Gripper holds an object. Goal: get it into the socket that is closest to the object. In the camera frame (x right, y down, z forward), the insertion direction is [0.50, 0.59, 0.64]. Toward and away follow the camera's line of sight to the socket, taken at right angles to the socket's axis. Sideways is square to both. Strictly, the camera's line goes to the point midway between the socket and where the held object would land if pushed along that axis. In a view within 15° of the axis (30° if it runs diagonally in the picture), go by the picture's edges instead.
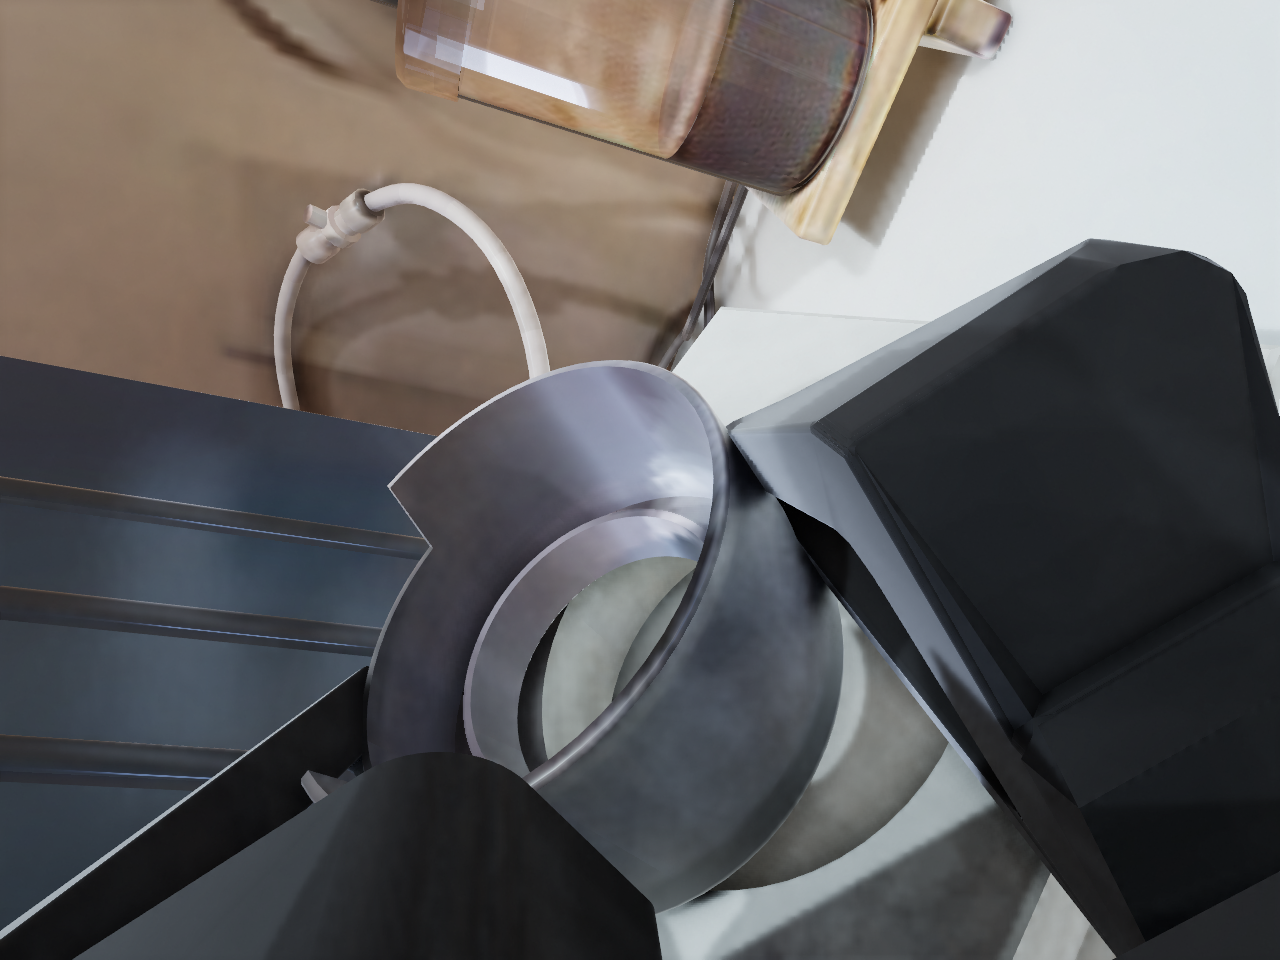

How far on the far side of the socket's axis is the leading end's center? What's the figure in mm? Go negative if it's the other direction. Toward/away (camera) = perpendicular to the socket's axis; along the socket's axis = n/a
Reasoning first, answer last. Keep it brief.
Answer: Leading end at (630, 674), socket at (730, 636)
Gap along the axis ≈ 4.6 mm
Pushed straight in, it lands at (644, 686)
Its miss has a component of 30.3 px to the far side
Scale that way ≈ 4.9 px/mm
Offset = 30.3 / 4.9 = 6.2 mm
Final answer: 6.2
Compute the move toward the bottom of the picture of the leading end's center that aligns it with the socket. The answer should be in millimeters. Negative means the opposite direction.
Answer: -15.5
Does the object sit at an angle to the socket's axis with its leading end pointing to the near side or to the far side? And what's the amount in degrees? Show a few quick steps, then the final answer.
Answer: If it were straight, the object would be seen about 41° from end-on
It's seen about 41° from end-on
Its rear end leans 41 - 41 = 0°
Final answer: 0°
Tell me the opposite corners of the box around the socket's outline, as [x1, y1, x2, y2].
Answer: [542, 456, 974, 888]
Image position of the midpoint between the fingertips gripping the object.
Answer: (565, 579)
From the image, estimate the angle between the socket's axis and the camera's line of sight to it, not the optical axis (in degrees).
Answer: 37
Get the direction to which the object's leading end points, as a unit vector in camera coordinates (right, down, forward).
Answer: [0.50, 0.59, 0.63]
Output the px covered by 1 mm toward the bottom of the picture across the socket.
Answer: 6.2
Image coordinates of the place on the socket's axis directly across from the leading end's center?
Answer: (718, 623)
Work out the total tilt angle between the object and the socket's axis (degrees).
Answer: 1
